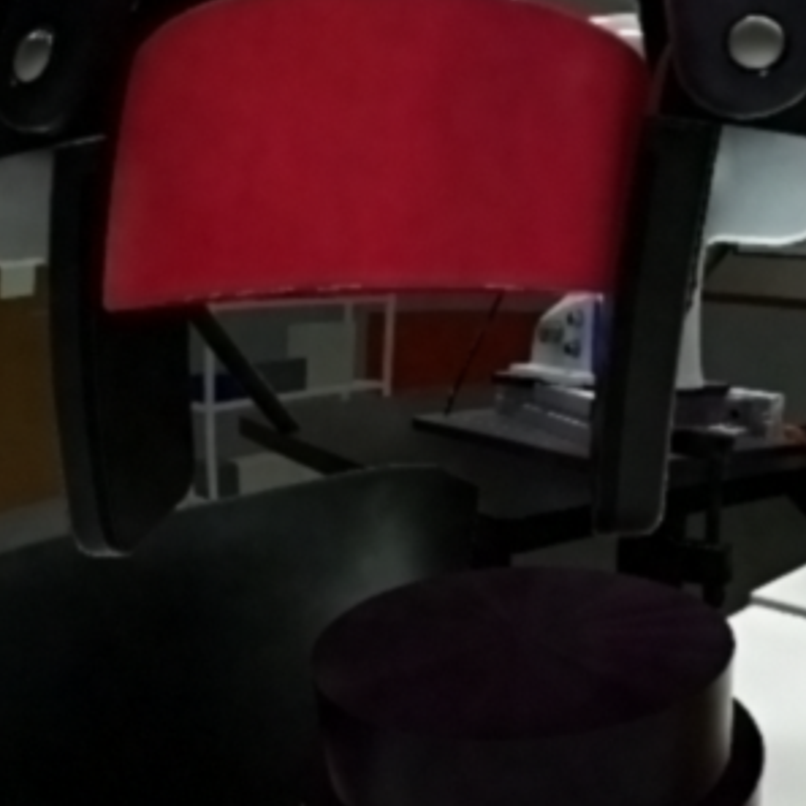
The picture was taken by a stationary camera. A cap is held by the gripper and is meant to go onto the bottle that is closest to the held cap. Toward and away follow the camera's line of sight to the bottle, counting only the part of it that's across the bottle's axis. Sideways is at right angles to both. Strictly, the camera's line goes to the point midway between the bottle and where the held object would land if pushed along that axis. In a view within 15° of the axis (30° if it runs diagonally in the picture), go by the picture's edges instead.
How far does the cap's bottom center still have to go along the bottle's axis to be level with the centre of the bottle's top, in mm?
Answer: 31.6 mm
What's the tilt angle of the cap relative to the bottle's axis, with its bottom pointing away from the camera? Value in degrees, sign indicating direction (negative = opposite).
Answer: 0
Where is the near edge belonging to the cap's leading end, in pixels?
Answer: (326, 287)
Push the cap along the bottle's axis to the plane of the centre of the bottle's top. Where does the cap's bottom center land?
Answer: (365, 619)
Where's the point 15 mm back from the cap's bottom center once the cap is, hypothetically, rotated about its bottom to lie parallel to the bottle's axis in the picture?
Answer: (380, 131)
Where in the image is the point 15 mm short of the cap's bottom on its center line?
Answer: (380, 131)
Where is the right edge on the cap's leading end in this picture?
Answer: (613, 295)
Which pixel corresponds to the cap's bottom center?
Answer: (361, 291)
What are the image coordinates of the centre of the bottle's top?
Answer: (521, 632)
